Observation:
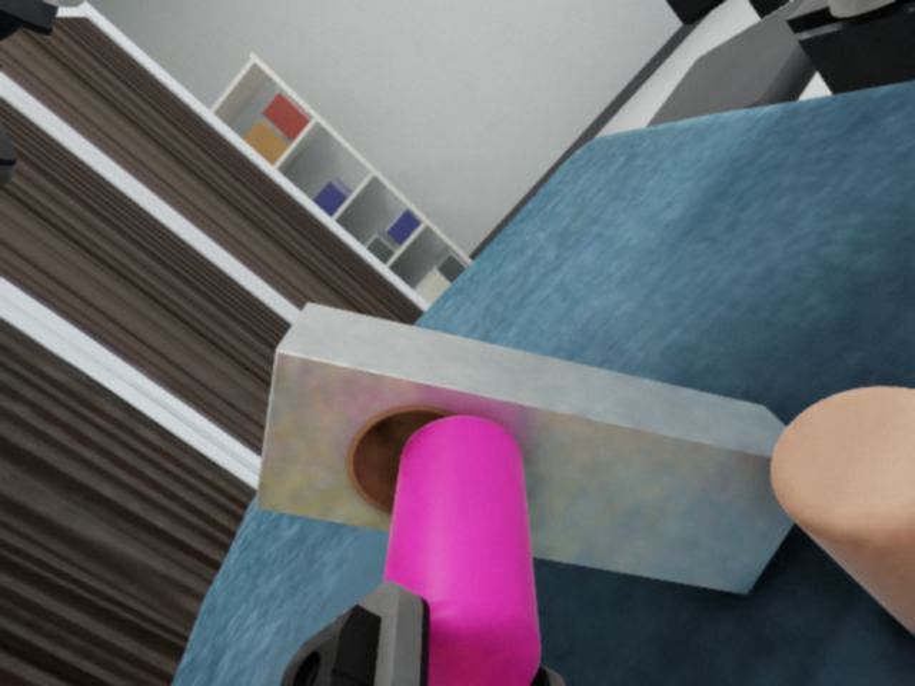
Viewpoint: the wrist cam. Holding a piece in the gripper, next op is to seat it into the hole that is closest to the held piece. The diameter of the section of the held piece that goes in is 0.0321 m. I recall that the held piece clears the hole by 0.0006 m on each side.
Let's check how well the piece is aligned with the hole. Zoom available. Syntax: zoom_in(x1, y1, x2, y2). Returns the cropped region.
zoom_in(290, 246, 730, 686)
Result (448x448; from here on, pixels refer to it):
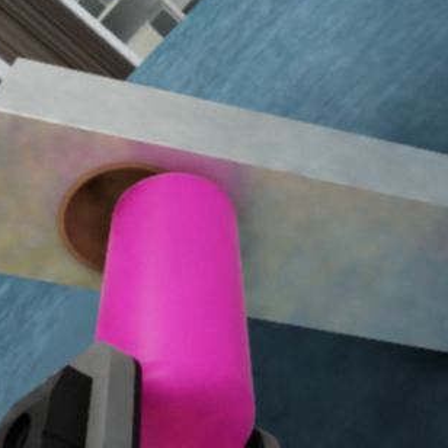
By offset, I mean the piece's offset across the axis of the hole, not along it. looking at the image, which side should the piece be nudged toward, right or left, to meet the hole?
left
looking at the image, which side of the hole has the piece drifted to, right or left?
right
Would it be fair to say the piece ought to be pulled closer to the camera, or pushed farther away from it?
pushed
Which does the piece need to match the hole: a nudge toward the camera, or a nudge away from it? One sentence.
It needs a nudge away from the camera.
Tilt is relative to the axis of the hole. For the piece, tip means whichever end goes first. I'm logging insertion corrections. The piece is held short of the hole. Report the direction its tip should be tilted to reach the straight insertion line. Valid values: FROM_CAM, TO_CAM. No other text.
FROM_CAM
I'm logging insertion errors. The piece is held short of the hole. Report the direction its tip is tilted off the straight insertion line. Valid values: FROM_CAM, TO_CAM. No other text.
TO_CAM
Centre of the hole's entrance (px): (128, 222)
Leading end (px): (174, 223)
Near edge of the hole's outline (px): (128, 167)
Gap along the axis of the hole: 1.8 mm
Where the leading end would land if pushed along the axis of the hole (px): (174, 218)
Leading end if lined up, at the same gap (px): (128, 227)
